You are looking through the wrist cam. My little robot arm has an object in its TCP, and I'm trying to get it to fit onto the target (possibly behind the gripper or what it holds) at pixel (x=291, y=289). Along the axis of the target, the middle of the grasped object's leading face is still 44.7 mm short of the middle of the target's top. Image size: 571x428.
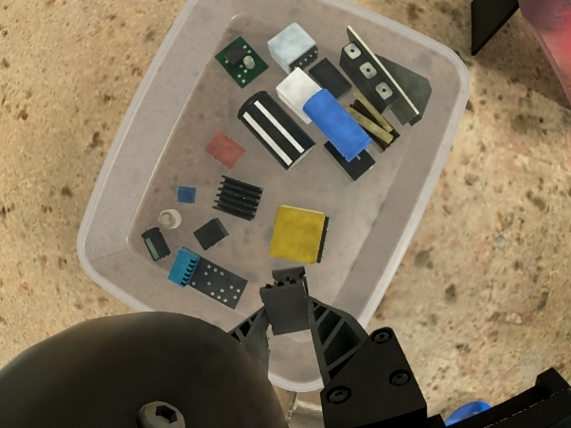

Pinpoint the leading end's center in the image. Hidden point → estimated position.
(287, 305)

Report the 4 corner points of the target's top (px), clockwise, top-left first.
(271, 271), (304, 266), (311, 307), (278, 312)

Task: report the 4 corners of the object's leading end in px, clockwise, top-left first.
(259, 287), (302, 278), (313, 322), (274, 329)

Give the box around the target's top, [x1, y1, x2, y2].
[271, 266, 311, 312]

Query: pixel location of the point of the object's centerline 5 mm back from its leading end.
(287, 311)

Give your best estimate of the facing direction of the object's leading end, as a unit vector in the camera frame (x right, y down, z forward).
[0.00, -0.21, 0.98]

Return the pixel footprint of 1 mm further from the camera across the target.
1.6

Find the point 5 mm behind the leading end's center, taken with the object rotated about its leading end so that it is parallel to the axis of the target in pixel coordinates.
(286, 309)

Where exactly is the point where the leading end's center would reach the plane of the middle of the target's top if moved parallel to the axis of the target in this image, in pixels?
(293, 281)

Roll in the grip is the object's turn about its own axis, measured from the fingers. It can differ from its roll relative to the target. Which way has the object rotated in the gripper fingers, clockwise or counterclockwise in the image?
Clockwise

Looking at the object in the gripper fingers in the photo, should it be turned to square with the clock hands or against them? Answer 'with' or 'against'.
against

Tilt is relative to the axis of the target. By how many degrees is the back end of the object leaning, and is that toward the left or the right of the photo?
8°, toward the right.

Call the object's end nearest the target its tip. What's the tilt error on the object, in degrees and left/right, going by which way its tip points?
8° left

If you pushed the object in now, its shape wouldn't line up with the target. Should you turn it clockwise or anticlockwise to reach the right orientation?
Turn it clockwise.

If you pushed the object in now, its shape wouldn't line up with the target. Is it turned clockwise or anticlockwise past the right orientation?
It's turned anticlockwise past it.

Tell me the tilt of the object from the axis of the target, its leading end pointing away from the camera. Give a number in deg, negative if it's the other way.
-14

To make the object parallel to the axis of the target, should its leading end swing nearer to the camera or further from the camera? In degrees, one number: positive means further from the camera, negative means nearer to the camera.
14

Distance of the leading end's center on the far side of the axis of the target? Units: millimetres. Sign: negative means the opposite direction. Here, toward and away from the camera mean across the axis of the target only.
-5

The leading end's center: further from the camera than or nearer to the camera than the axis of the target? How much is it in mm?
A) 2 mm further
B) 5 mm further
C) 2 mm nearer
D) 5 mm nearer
D

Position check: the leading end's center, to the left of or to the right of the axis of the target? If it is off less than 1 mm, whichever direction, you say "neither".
neither

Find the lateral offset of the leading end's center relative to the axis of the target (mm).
5 mm

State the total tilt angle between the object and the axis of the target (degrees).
17°
